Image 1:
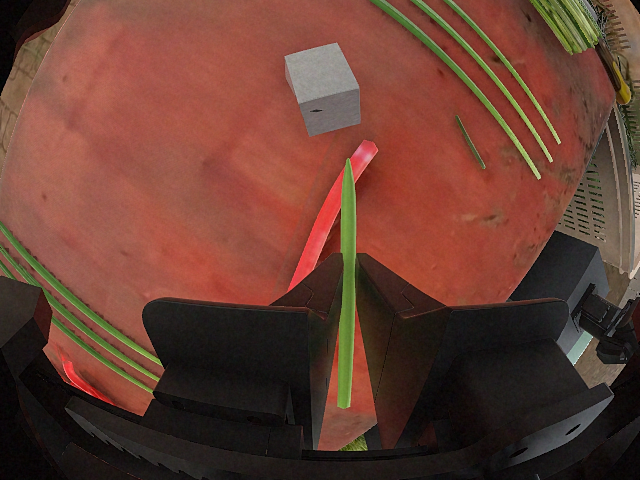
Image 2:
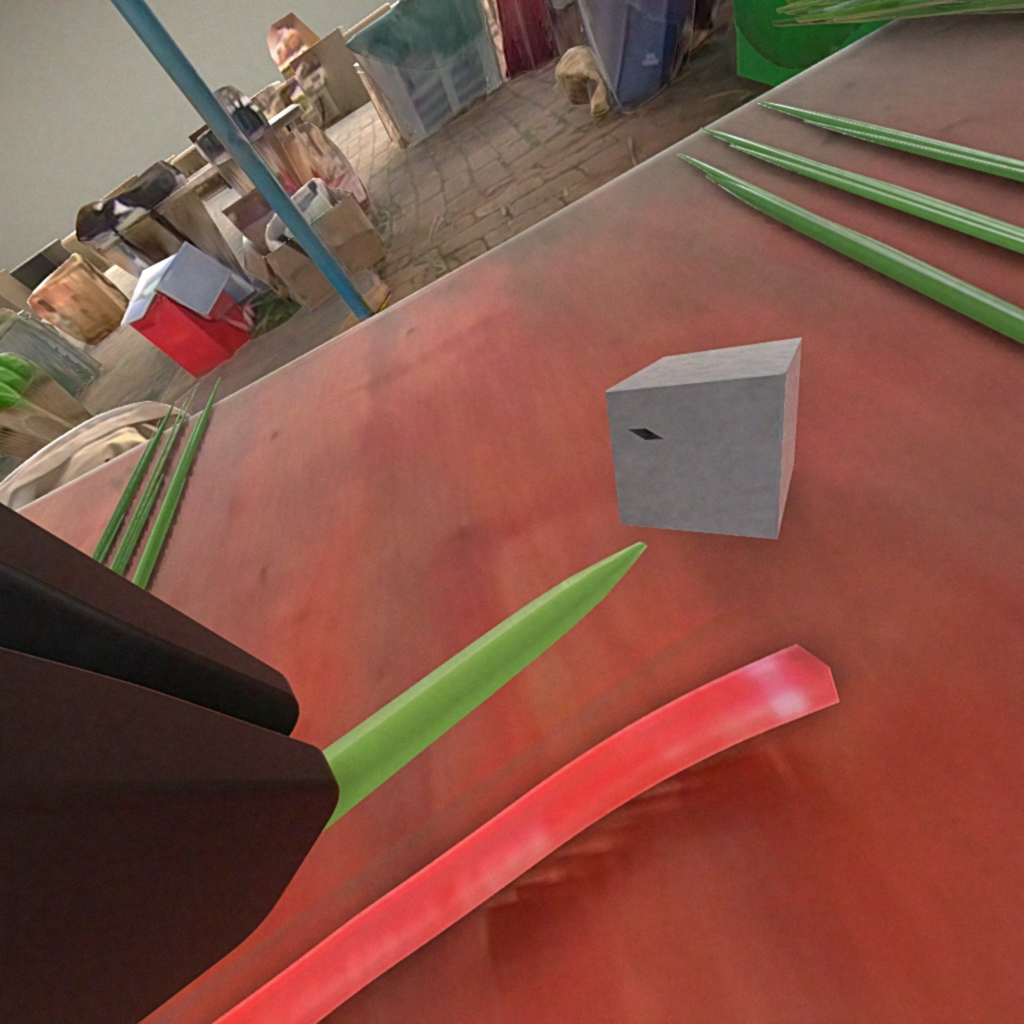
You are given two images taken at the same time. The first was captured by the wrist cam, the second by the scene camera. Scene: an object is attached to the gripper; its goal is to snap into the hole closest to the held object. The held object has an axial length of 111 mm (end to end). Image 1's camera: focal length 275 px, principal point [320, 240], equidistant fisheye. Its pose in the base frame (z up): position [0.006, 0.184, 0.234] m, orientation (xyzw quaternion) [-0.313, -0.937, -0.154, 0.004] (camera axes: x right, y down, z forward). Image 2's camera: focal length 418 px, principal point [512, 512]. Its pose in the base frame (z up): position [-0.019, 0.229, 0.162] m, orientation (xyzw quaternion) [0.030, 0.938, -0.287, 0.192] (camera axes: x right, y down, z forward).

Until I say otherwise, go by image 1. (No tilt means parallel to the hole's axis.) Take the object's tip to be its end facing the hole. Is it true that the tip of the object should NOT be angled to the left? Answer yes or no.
no

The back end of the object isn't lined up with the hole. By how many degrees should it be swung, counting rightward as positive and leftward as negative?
+15°

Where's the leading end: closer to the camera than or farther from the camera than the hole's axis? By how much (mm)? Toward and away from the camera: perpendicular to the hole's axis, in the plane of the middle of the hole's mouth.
Farther, 8.8 mm

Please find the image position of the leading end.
[348, 158]

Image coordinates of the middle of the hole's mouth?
[316, 110]

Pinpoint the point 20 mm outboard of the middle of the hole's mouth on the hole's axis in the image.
[326, 143]

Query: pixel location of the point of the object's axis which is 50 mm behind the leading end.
[348, 267]

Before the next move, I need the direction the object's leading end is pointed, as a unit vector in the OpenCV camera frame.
[0.03, -0.98, 0.20]

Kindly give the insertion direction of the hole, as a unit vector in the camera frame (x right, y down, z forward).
[-0.24, -0.94, 0.24]

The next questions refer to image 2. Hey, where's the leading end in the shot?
[644, 543]

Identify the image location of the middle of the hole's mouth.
[645, 434]

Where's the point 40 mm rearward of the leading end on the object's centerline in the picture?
[392, 735]

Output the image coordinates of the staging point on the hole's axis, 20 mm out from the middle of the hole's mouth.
[603, 473]

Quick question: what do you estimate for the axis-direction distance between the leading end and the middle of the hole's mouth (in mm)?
25.9 mm

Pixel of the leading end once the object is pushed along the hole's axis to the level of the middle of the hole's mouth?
[690, 475]

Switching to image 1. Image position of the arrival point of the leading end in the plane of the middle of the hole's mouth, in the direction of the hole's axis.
[333, 116]

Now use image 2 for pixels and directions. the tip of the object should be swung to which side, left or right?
left

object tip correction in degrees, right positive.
-15
